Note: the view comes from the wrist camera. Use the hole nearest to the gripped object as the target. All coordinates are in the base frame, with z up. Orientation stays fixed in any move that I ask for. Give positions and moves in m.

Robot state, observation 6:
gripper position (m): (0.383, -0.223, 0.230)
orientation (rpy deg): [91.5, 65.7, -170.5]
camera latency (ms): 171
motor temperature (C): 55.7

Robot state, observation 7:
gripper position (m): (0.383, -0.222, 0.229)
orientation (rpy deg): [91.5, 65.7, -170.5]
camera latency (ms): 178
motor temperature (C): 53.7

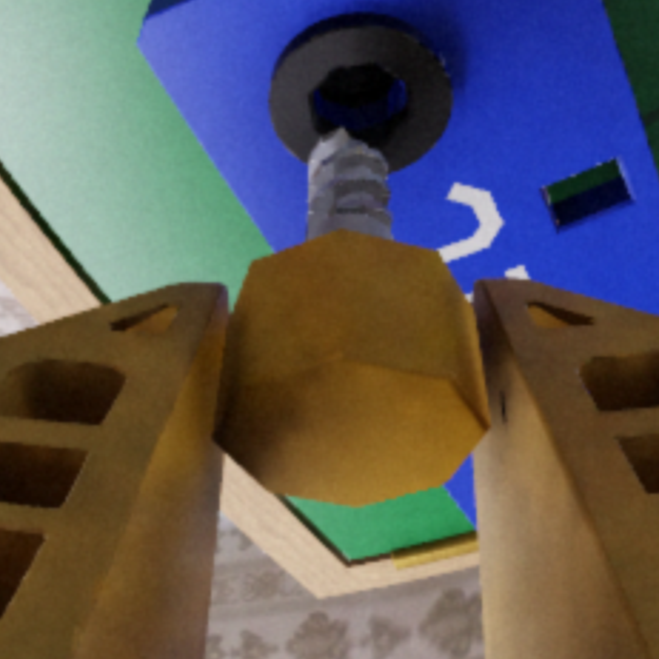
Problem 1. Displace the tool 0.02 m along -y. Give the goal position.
(0.383, -0.242, 0.229)
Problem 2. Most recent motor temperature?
53.7 C
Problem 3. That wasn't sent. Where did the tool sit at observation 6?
(0.383, -0.223, 0.230)
